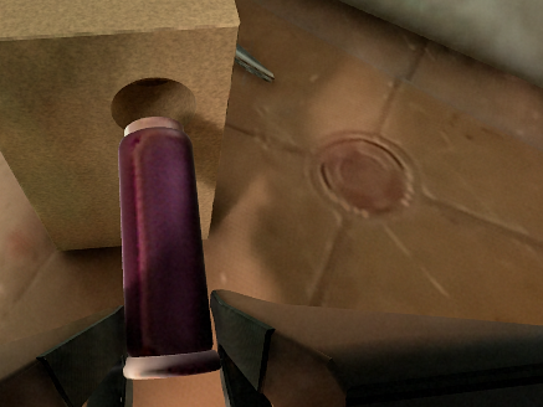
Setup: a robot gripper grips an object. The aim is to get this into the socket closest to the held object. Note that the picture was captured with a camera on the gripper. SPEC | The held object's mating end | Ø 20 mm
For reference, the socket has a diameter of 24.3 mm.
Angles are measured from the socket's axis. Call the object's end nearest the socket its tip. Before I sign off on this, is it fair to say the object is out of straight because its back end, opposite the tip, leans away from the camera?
Yes

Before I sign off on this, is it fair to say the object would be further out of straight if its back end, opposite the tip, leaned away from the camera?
Yes

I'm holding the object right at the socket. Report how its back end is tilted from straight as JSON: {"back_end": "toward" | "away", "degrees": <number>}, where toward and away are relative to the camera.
{"back_end": "away", "degrees": 14}
